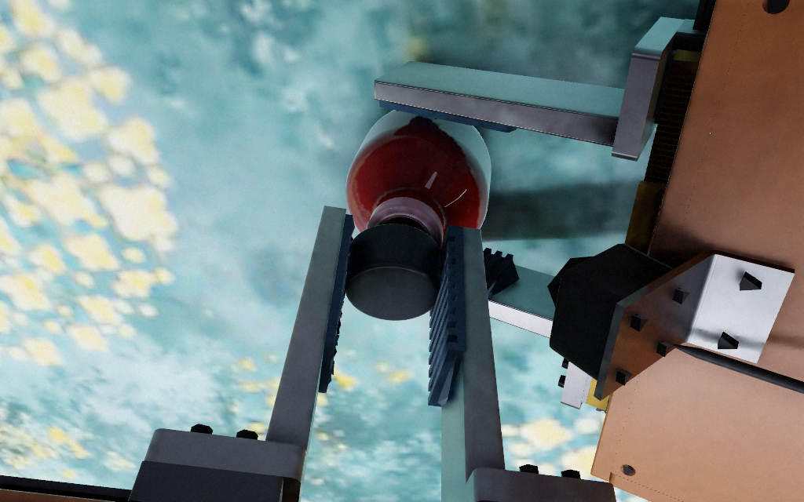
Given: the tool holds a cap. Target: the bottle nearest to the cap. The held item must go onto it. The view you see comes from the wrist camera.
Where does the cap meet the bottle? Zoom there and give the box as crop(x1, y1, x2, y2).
crop(320, 190, 480, 350)
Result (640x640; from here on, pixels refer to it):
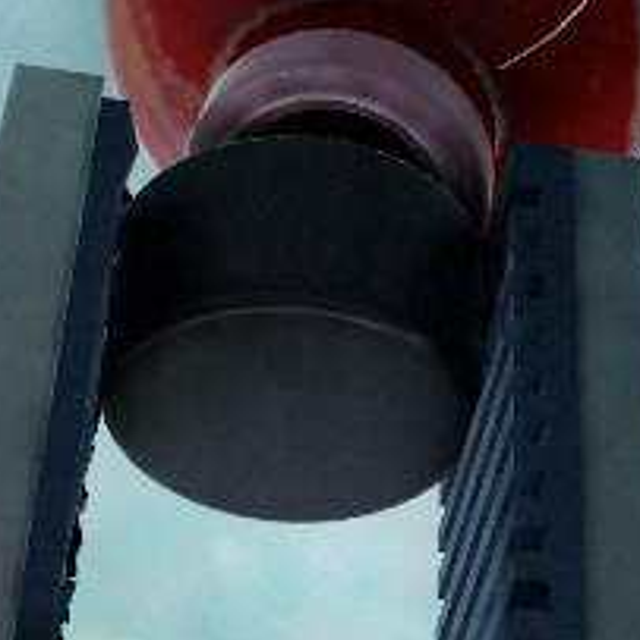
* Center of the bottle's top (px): (333, 203)
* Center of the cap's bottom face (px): (299, 262)
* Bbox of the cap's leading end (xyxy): [114, 133, 486, 378]
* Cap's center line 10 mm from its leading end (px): (291, 374)
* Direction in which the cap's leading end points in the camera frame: [0.05, -0.75, 0.66]
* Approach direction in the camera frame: [0.16, -0.53, 0.83]
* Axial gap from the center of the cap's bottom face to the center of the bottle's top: 4.3 mm
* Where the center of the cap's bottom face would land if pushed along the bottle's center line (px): (309, 229)
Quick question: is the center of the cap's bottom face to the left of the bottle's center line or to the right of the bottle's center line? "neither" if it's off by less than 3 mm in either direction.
neither
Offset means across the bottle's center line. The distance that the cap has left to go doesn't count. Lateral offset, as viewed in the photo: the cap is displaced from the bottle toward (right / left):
Left
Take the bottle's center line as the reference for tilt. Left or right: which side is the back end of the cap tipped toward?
Right
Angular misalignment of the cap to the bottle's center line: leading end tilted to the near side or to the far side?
Near side
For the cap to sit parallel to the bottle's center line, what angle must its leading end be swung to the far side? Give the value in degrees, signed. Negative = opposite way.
+14
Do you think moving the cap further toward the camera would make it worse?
No
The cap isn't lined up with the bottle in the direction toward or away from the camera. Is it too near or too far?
Too far
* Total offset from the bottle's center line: 2.9 mm
